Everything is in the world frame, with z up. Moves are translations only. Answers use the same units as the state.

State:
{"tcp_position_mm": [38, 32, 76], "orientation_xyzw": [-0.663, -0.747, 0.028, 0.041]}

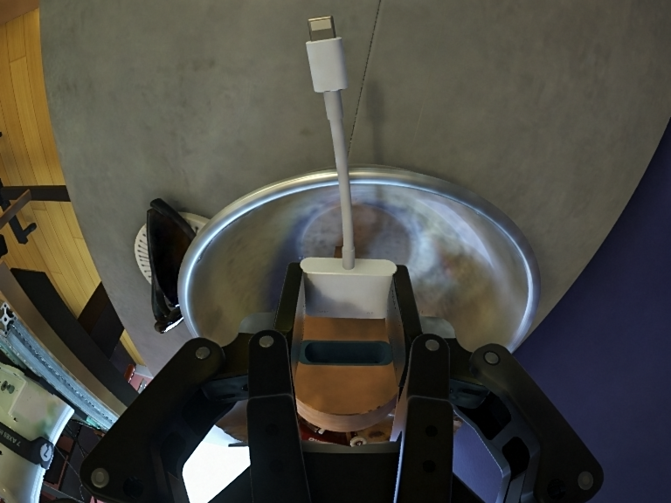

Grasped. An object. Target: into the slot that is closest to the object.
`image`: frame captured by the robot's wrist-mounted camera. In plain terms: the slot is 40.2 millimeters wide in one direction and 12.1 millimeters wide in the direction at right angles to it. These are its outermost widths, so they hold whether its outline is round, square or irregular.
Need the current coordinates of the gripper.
[38, 32, 76]

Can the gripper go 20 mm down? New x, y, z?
[38, 32, 56]
